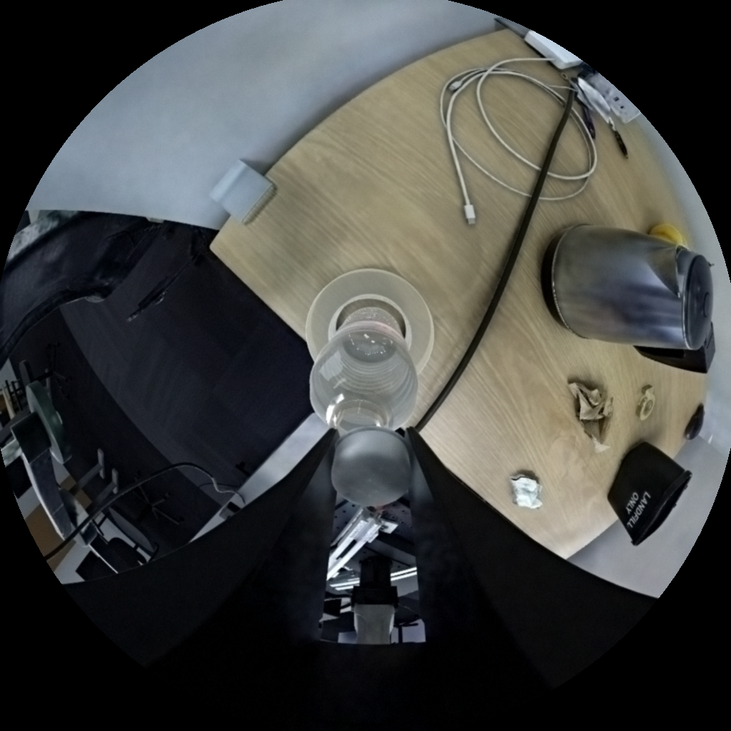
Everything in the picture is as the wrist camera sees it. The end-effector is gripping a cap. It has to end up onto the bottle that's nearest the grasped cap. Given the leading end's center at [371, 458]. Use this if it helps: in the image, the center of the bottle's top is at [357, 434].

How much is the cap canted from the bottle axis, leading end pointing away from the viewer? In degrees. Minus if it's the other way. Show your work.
If it were straight, the cap would be seen about 40° from end-on
It's seen about 39° from end-on
Its rear end leans 40 - 39 = 1° toward the viewer, so its leading end points away from the viewer
=> 1
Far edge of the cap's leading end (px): [368, 486]
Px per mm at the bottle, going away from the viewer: 2.0
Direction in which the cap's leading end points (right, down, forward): [0.04, -0.31, 0.95]
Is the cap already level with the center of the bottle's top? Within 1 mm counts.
No
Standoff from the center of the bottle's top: 14.8 mm
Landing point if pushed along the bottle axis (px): [372, 435]
